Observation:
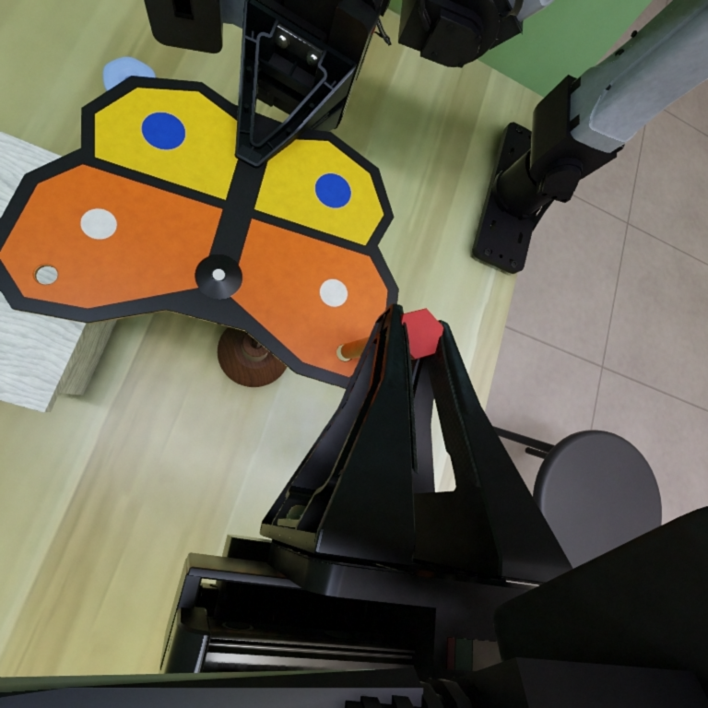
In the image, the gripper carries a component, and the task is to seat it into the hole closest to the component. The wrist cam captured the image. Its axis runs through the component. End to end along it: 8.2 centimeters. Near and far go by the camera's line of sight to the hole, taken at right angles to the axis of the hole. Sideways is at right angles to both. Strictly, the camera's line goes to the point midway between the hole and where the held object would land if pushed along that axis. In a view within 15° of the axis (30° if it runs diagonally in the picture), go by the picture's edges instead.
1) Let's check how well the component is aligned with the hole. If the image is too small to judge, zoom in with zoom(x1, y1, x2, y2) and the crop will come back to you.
zoom(290, 320, 390, 420)
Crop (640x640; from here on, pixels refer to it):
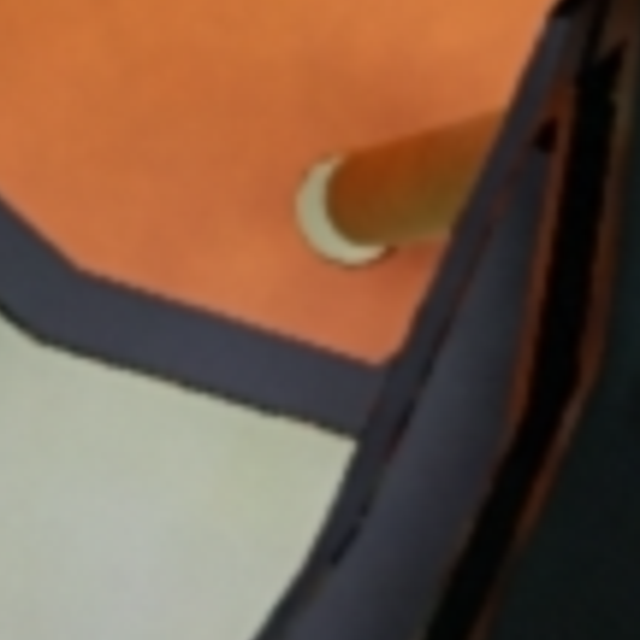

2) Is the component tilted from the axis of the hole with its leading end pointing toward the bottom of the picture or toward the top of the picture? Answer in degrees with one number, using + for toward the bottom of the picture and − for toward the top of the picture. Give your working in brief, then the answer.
Leading end at (366, 200)
20 mm back along its center line: (446, 181)
If it were straight, that would be at (434, 162)
The difference has a component of 22.2 px toward the bottom of the picture
At about 13.72 px/mm, that's 22.2 / 13.72 = 1.6 mm
Its rear end leans asin(1.6 / 20) = 5° that way, so its leading end points toward the top of the picture
=> -5

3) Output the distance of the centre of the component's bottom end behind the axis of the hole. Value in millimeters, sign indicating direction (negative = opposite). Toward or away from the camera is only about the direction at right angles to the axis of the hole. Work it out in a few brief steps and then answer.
Leading end at (366, 200), hole at (352, 208)
Gap along the axis ≈ 20.8 mm
Pushed straight in, it lands at (307, 233)
Its miss has a component of 51.2 px toward the viewer
Scale that way ≈ 10.99 px/mm
Offset = 51.2 / 10.99 = 4.7 mm
=> -4.7
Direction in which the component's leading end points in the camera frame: [-0.30, 0.06, 0.95]
